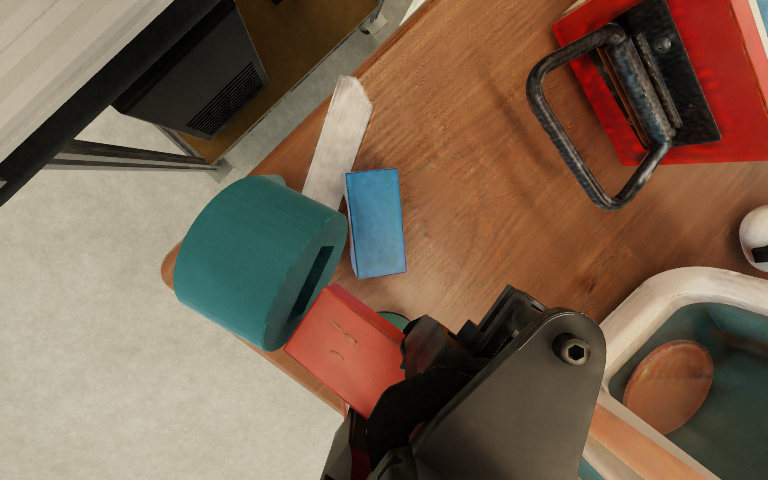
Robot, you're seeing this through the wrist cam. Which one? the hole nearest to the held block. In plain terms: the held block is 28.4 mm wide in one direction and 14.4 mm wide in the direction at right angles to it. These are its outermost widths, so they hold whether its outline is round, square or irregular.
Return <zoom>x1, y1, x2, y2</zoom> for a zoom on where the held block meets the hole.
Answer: <zoom>170, 160, 440, 430</zoom>
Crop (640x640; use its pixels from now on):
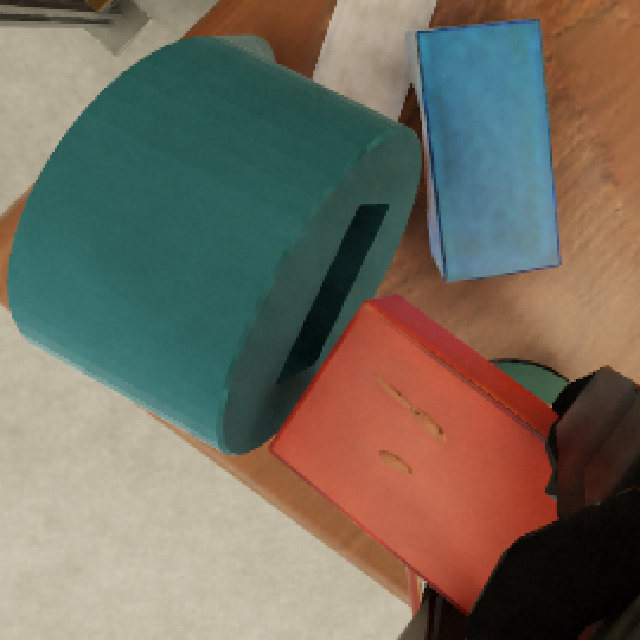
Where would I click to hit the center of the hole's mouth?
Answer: (335, 289)
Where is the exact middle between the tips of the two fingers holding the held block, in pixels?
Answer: (542, 511)
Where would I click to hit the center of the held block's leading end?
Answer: (333, 367)
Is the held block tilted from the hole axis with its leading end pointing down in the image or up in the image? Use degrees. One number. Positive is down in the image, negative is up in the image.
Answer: -9.1
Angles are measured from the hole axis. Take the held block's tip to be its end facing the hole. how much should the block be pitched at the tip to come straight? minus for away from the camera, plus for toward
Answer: +2.2°
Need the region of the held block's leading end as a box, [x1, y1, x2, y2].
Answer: [263, 290, 396, 451]
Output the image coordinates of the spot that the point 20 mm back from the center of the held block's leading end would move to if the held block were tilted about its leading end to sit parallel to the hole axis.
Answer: (443, 426)
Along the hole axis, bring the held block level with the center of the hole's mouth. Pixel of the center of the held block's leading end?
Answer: (304, 351)
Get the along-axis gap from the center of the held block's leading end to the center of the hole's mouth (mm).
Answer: 5.4
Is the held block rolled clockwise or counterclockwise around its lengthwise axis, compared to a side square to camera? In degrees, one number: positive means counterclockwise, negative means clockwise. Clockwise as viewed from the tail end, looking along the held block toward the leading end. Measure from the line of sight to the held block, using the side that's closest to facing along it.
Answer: 22.0
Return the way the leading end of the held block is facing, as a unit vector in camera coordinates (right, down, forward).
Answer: [-0.81, -0.55, 0.20]
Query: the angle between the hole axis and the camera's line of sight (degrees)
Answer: 75.0
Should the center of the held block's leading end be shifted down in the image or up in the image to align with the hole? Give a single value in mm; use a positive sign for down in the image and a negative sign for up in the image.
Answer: -10.8
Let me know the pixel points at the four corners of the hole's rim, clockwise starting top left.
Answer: (359, 204), (391, 203), (315, 363), (273, 387)
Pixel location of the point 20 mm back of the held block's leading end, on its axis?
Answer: (431, 444)
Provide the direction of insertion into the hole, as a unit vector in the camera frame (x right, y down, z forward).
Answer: [-0.89, -0.43, 0.13]
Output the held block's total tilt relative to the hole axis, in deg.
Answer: 9.3
